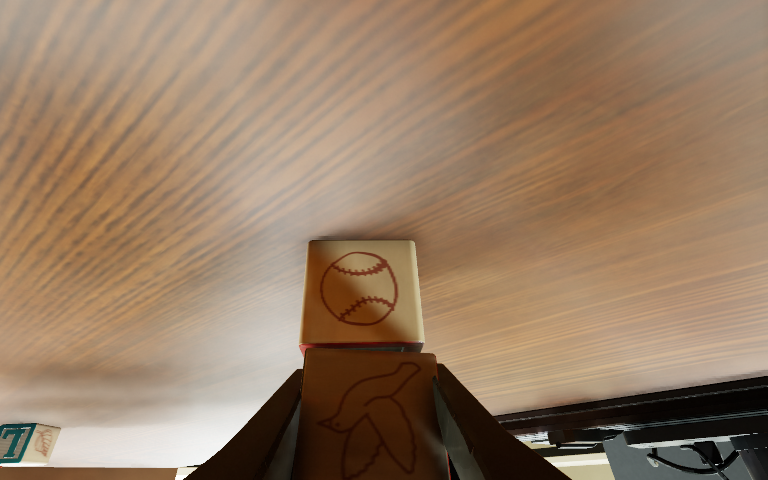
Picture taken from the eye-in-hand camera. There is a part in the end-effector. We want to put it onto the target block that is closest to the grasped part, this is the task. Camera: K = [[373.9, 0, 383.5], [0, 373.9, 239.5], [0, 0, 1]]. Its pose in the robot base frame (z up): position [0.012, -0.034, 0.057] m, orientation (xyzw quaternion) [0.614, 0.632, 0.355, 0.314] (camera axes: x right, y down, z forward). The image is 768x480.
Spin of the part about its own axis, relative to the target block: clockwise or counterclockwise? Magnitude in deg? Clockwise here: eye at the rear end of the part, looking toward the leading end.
7 degrees clockwise
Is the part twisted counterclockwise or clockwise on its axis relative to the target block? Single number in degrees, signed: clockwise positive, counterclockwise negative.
7
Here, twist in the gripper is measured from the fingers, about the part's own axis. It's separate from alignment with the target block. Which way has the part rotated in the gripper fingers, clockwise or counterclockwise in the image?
Clockwise
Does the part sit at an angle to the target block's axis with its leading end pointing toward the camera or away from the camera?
away
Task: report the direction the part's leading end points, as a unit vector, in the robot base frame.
[0.12, 0.02, -0.99]
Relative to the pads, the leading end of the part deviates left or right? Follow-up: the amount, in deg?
1 degree right
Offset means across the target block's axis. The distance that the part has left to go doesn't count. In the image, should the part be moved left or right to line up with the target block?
Left
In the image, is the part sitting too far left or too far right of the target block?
Right
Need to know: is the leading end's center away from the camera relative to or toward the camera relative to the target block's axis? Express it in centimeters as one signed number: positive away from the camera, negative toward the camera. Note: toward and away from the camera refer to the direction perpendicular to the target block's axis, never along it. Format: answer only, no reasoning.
0.02
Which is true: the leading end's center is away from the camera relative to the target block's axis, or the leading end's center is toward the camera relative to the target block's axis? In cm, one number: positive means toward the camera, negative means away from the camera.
-0.02
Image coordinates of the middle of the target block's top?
(362, 361)
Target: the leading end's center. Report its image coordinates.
(364, 371)
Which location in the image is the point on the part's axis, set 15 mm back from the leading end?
(364, 434)
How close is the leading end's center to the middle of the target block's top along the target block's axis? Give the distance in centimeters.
0.26 cm
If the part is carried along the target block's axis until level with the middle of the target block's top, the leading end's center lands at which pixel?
(364, 361)
